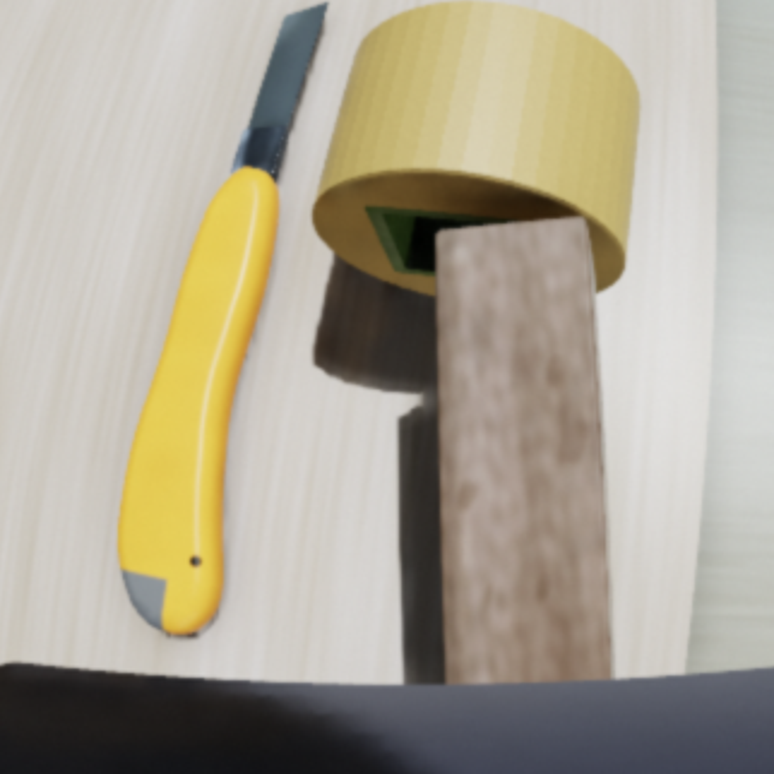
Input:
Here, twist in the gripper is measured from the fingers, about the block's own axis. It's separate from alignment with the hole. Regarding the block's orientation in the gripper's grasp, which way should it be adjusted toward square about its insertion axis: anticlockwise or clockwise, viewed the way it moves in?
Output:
Clockwise
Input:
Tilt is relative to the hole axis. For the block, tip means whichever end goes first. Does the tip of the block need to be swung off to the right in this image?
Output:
Yes.
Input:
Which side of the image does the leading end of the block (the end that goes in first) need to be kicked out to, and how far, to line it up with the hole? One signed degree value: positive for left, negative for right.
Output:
-10.4°
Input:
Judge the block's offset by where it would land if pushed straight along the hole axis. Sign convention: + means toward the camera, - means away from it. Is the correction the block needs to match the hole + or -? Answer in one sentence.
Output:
The correction is -.
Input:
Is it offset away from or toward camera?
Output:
Toward
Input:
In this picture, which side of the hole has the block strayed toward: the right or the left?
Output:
It has strayed toward the right.
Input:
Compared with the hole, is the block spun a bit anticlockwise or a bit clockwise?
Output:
anticlockwise
